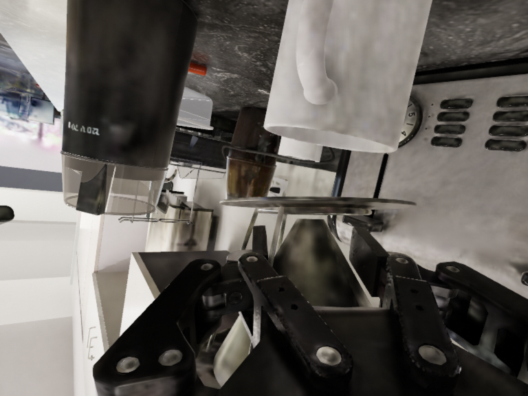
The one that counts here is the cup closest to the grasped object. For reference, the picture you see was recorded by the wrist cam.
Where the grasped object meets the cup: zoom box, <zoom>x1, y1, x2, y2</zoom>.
<zoom>220, 96, 520, 396</zoom>
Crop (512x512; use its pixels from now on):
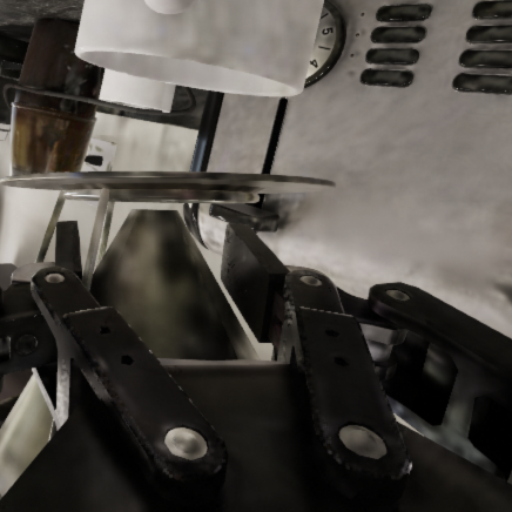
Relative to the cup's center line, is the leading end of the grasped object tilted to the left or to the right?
Left
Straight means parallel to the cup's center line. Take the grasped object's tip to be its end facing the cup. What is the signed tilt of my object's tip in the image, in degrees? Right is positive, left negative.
-12°
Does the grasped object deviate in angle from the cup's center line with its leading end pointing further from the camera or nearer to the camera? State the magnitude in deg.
9° further
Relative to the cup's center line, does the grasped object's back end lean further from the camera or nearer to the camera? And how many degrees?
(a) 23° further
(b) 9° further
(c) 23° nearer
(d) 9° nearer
d
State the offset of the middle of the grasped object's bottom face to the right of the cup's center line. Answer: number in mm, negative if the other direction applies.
-0.6
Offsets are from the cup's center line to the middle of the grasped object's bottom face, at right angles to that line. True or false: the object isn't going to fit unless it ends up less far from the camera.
False
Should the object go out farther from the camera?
Yes
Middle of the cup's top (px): [183, 75]
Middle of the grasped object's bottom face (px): [158, 183]
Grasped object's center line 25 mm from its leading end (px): [157, 262]
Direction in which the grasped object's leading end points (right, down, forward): [0.02, -1.00, 0.07]
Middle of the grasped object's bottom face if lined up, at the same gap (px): [161, 177]
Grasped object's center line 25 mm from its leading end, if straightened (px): [142, 257]
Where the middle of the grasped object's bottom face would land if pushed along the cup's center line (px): [183, 67]
